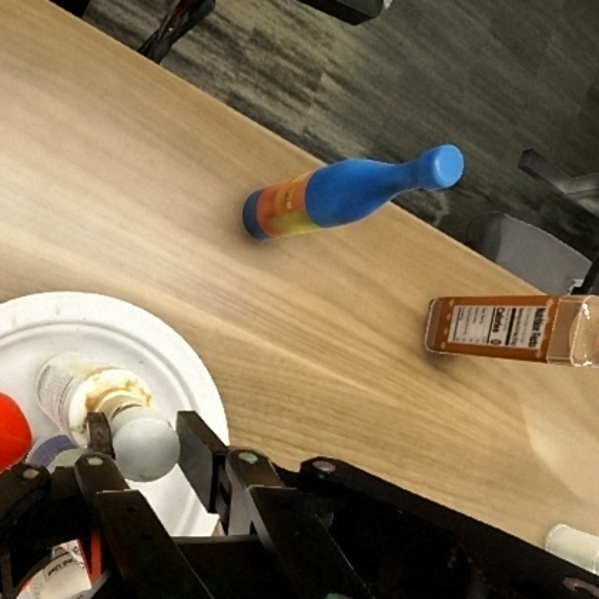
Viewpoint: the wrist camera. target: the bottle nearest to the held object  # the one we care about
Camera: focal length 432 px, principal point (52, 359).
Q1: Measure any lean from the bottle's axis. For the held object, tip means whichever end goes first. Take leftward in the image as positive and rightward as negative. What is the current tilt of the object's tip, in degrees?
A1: -13°
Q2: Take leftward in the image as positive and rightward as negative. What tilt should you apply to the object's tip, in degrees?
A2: 13°
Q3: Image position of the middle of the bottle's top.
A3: (131, 427)
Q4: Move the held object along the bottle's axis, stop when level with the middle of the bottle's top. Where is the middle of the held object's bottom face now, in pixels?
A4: (133, 434)
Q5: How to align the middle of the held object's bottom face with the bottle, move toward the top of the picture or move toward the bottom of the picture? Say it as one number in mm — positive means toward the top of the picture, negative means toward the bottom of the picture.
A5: 2.9
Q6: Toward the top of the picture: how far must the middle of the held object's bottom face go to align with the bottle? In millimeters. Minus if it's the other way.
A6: 2.9
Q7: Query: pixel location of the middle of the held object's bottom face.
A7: (139, 438)
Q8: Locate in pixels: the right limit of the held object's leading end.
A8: (173, 438)
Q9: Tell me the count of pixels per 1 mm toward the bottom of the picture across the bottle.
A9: 2.4
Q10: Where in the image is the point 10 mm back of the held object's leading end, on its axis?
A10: (144, 450)
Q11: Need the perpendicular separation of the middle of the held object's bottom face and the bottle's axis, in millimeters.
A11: 3.0
